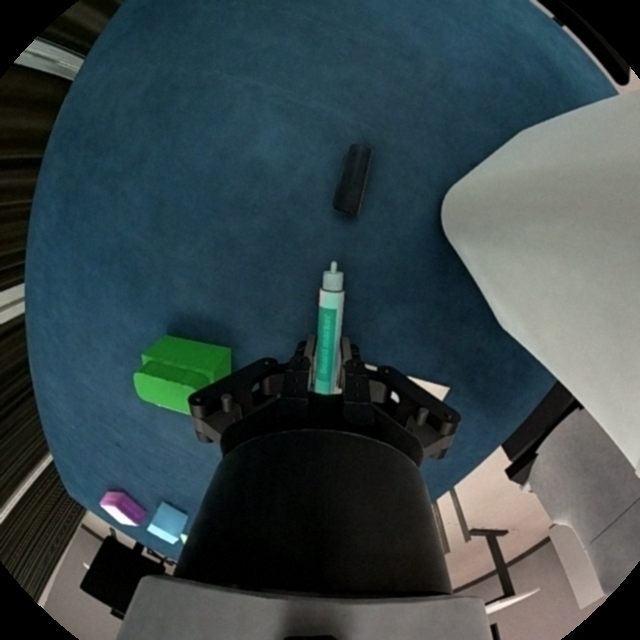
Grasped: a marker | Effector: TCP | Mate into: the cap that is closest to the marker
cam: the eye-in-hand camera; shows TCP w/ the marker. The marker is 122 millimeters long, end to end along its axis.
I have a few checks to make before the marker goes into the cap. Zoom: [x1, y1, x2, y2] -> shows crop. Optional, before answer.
[250, 140, 430, 320]
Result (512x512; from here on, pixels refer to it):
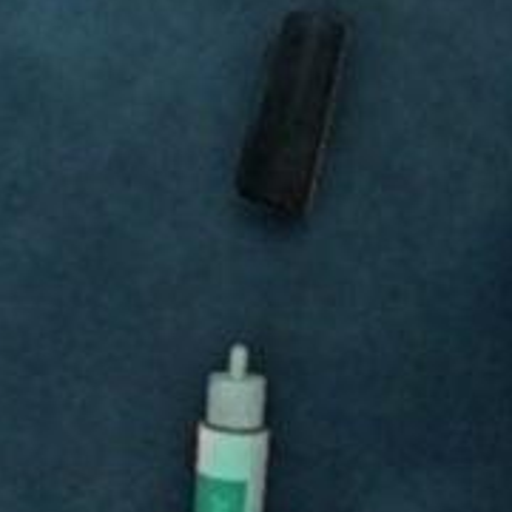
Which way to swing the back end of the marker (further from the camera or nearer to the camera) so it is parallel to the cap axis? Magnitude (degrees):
Further, 2 degrees
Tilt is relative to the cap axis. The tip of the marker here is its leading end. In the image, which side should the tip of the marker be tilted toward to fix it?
Right
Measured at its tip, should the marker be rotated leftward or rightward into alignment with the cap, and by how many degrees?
Rightward, 10°
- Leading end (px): [239, 345]
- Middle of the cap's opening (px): [272, 204]
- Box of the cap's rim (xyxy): [241, 196, 303, 211]
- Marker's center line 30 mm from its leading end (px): [230, 471]
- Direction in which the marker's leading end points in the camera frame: [0.05, -0.94, -0.33]
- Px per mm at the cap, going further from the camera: 0.2
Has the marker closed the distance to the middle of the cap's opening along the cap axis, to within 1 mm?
No
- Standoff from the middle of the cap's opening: 33.1 mm
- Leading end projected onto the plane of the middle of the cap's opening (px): [273, 204]
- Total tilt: 10 degrees
